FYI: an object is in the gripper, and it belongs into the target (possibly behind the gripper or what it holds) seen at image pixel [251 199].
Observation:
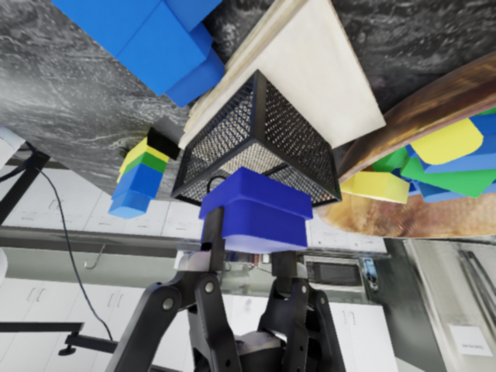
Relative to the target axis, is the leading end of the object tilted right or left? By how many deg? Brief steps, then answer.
Leading end at (253, 196)
30 mm back along its center line: (251, 234)
If it were straight, that would be at (251, 234)
The difference has a component of 0.6 px right
At about 1.36 px/mm, that's 0.6 / 1.36 = 0.4 mm
Its tail end leans asin(0.4 / 30) = 1° that way, so its leading end points left
Final answer: 1 deg left

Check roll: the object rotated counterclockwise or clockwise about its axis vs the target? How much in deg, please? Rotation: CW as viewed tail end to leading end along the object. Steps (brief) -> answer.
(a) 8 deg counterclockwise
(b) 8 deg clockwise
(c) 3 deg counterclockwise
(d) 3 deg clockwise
Across its leading end, its midline runs from (218, 185) to (281, 206)
Matched to the target, that would run from (221, 182) to (278, 207)
So it's rolled about 8° counterclockwise
Final answer: a

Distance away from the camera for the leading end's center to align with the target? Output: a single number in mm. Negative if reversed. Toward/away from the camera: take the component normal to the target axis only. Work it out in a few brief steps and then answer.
Leading end at (253, 196), target at (251, 199)
Gap along the axis ≈ 0.7 mm
Pushed straight in, it lands at (253, 196)
Its miss has a component of 3.2 px closer to the camera
Scale that way ≈ 0.49 px/mm
Offset = 3.2 / 0.49 = 6.5 mm
Final answer: +6.5

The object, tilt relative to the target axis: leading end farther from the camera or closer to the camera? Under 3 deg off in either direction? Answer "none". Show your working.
If it were straight, the object would be seen about 66° from end-on
It's seen about 66° from end-on
Its tail end leans 66 - 66 = 0°
Final answer: none

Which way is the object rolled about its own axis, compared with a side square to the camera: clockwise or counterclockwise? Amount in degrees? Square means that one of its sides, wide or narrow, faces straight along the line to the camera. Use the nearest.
35 deg clockwise
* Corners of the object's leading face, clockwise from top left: (201, 198), (241, 165), (311, 195), (260, 214)
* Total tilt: 1 deg
